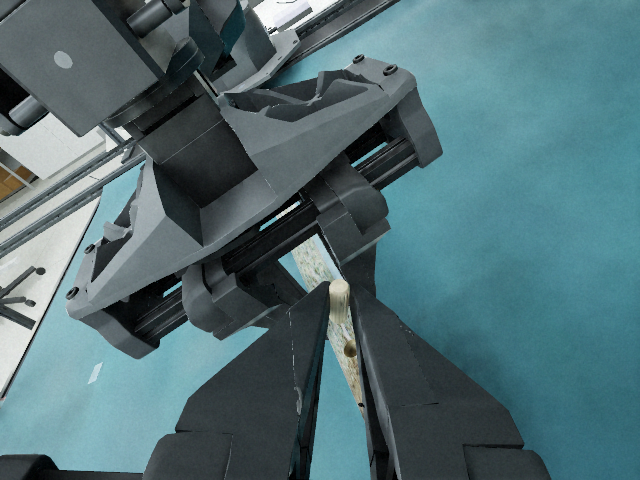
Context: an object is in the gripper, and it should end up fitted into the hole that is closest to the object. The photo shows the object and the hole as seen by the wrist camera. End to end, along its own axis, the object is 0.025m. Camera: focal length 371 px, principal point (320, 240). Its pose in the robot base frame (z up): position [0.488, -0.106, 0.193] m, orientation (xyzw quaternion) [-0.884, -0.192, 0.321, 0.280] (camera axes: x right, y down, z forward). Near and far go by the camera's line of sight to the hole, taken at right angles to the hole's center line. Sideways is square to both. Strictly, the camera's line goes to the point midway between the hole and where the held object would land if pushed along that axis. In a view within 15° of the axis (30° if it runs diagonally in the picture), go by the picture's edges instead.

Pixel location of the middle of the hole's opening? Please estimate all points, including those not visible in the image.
(351, 348)

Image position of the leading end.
(338, 317)

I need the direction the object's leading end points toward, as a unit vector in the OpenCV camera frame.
[0.02, 0.66, 0.75]

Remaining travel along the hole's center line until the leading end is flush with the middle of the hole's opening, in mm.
13.8 mm

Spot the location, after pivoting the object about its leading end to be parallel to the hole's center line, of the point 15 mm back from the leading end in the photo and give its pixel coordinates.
(322, 299)

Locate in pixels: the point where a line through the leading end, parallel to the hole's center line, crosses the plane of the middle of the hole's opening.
(351, 332)

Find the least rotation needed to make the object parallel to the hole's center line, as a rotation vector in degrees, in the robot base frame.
[13, -23, 0]

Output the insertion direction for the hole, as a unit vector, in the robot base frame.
[0.00, 0.00, -1.00]

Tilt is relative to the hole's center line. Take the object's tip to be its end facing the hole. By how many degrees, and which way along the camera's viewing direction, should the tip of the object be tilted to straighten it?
18.2° toward the camera

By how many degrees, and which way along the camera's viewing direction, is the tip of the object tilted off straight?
18.2° away from the camera

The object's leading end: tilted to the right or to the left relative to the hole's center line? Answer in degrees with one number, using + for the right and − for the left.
-19.9

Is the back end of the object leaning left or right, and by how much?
Right, 19.9°

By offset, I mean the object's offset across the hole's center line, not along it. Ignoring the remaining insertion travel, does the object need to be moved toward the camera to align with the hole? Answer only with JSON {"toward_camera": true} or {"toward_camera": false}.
{"toward_camera": true}

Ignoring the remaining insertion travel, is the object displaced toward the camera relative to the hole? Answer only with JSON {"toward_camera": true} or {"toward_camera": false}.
{"toward_camera": false}

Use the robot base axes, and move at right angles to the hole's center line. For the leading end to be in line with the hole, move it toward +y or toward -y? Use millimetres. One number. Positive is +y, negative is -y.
-6.3
